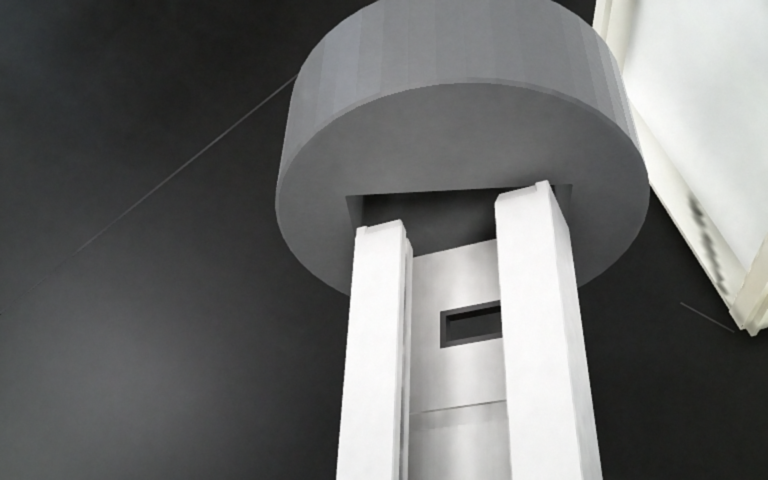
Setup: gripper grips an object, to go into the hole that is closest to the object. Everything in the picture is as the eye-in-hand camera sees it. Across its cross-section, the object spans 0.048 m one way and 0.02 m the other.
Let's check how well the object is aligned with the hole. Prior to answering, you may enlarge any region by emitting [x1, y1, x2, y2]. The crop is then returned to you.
[290, 110, 660, 480]
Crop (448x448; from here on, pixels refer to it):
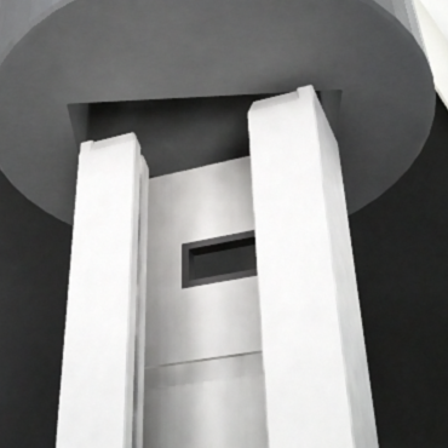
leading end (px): (207, 142)
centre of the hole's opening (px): (204, 137)
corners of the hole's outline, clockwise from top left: (66, 103), (342, 89), (331, 168), (84, 178)
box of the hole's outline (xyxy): [66, 89, 342, 178]
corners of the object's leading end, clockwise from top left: (79, 141), (311, 83), (337, 143), (120, 192)
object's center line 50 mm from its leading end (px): (213, 379)
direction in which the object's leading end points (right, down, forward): [0.04, -0.81, 0.58]
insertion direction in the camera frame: [0.03, -0.79, 0.61]
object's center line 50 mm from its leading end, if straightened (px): (218, 376)
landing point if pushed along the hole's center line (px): (207, 137)
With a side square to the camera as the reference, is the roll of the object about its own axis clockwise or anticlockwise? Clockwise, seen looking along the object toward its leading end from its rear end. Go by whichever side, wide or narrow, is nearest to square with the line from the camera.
anticlockwise
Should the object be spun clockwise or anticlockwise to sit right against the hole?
clockwise
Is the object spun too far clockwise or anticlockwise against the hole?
anticlockwise
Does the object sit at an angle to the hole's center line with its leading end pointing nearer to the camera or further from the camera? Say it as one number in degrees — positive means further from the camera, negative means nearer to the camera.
-2
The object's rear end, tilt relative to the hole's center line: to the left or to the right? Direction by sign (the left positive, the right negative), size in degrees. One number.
+1
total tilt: 2°
